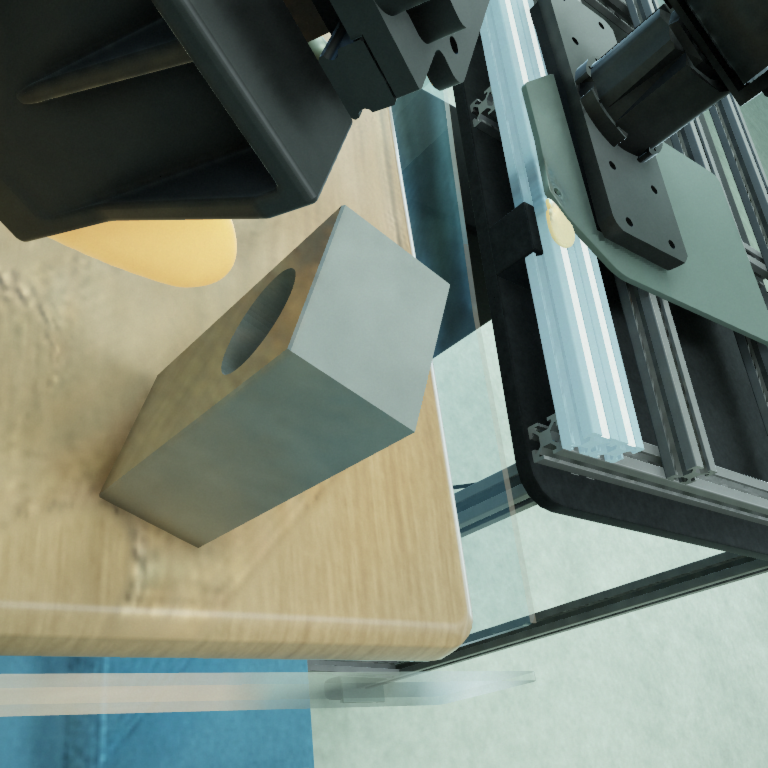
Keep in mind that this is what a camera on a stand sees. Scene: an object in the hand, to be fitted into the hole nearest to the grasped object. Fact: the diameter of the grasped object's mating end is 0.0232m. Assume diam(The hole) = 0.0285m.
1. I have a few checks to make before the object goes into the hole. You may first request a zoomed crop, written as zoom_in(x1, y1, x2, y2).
zoom_in(130, 160, 370, 400)
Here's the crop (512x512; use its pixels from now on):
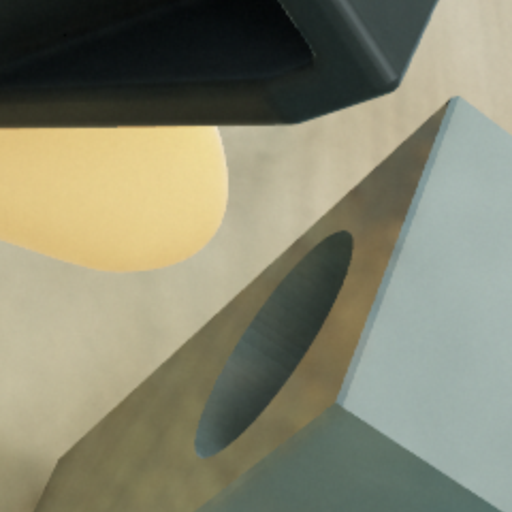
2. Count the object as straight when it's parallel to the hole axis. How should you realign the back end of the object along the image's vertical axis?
Tilt it down
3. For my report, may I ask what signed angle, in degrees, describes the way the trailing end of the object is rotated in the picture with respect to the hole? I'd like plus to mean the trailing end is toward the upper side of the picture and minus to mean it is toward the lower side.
+3.5°
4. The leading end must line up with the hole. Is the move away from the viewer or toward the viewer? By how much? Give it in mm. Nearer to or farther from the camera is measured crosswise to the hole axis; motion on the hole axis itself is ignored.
1.1 mm away
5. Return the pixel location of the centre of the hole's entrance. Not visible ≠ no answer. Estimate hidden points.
(272, 343)
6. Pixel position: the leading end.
(210, 236)
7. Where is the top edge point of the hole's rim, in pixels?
(347, 230)
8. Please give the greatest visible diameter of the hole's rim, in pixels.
269
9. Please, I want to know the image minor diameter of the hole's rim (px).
63
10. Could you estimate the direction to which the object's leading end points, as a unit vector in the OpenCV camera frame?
[0.73, 0.56, 0.39]
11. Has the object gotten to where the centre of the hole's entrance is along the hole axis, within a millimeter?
no
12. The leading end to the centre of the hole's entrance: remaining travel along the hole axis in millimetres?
11.7 mm
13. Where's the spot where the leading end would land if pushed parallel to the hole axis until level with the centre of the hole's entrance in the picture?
(304, 300)
